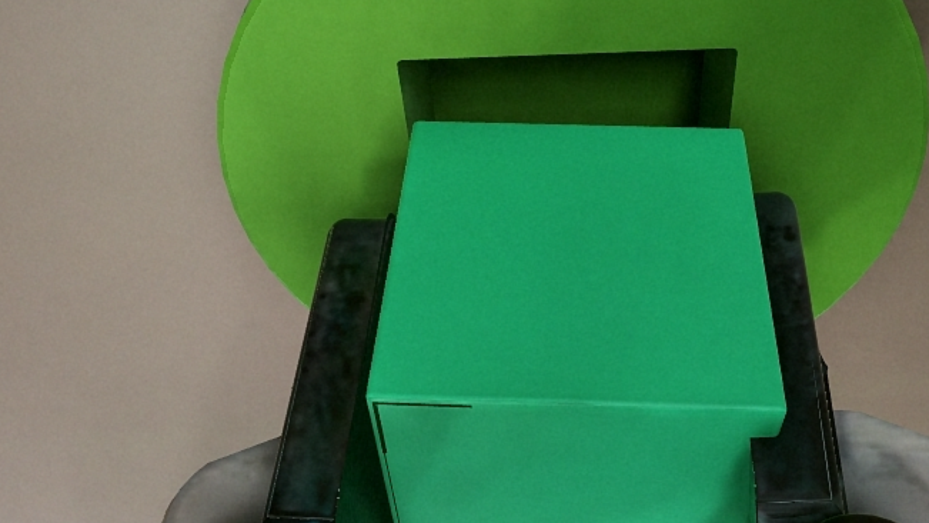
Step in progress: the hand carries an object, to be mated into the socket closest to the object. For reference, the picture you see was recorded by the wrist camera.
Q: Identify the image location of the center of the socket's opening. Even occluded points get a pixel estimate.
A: [568, 185]
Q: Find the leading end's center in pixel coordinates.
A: [572, 233]
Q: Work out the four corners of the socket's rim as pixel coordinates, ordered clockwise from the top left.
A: [396, 60], [738, 47], [711, 288], [433, 295]
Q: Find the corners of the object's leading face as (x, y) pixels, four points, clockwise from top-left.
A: [413, 118], [743, 126], [701, 327], [435, 319]
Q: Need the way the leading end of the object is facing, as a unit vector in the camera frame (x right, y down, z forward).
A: [0.05, -0.74, 0.67]
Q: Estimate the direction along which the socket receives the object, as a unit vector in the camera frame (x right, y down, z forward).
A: [0.02, -0.68, 0.73]
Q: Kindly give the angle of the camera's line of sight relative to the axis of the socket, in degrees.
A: 40°
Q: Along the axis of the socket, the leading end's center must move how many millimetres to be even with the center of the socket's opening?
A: 3 mm
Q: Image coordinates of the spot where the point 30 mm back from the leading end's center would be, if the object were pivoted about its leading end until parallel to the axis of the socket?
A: [579, 442]
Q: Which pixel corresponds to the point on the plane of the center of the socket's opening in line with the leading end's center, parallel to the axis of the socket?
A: [571, 216]
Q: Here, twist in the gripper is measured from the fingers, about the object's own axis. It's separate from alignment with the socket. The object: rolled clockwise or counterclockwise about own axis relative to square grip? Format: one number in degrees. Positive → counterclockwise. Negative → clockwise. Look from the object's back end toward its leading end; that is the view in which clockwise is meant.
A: -9
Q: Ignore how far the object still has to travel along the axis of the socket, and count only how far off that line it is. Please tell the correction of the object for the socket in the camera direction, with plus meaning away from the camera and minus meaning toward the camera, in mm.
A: -5 mm
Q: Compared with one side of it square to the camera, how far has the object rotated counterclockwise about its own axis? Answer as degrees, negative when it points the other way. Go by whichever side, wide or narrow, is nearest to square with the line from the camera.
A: -1
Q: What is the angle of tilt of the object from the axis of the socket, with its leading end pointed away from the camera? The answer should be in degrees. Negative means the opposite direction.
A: -5
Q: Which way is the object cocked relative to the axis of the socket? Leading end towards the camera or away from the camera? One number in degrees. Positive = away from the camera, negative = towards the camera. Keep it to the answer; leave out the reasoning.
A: -5
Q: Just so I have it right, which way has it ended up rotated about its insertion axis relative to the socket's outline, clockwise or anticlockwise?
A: Clockwise
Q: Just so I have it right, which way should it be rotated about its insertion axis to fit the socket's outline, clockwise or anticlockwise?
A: Anticlockwise
